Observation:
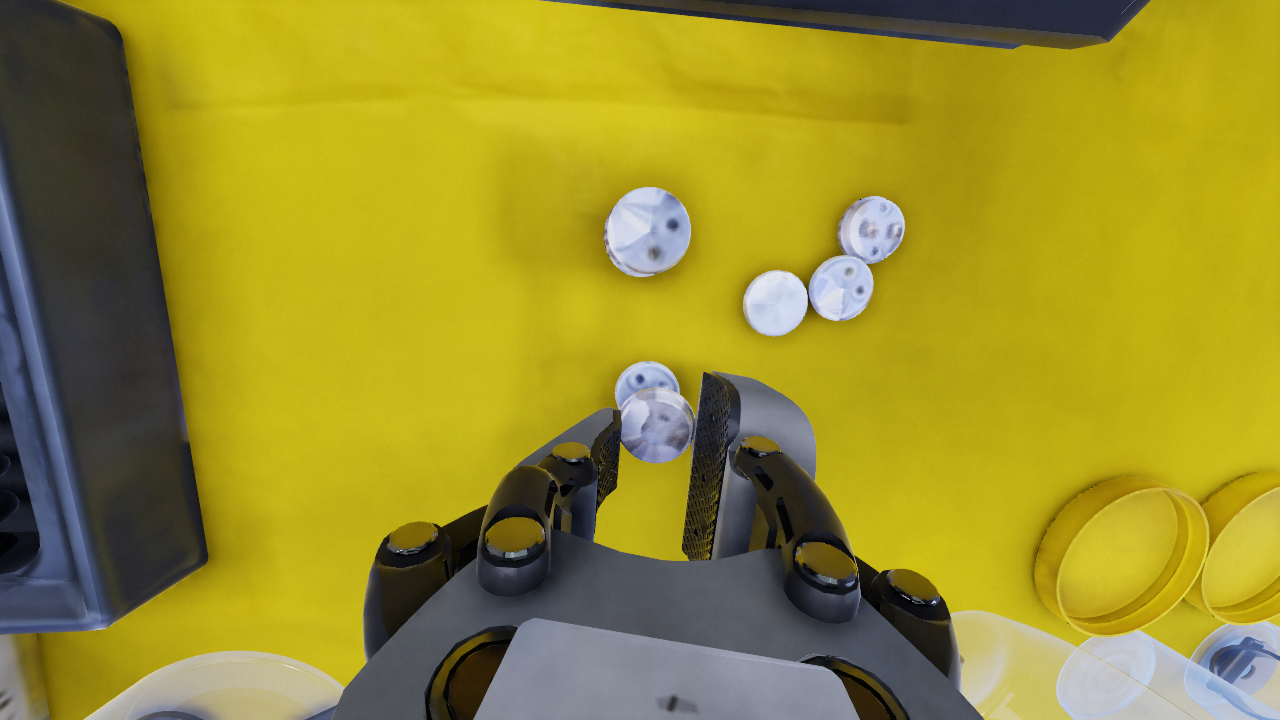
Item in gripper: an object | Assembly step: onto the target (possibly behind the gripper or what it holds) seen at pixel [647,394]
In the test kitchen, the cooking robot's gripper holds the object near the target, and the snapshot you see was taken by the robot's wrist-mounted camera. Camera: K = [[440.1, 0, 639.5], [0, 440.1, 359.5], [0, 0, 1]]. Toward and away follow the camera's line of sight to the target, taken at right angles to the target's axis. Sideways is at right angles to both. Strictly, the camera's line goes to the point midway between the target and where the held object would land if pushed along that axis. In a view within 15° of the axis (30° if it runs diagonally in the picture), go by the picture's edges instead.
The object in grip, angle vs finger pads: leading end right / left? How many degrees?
0°
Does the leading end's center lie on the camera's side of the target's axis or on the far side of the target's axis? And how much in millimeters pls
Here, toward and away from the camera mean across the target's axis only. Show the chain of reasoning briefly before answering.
Leading end at (656, 422), target at (647, 394)
Gap along the axis ≈ 29.0 mm
Pushed straight on, it lands at (644, 396)
Its miss has a component of 0.8 px away from the camera
Scale that way ≈ 2.39 px/mm
Offset = 0.8 / 2.39 = 0.3 mm
So: 0.3 mm to the far side
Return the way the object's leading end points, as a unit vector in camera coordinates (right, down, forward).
[0.03, -0.31, 0.95]
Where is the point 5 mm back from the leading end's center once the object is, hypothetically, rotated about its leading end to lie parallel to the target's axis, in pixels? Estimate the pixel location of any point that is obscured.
(658, 428)
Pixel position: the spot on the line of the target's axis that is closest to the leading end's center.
(659, 420)
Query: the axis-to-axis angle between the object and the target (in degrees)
10
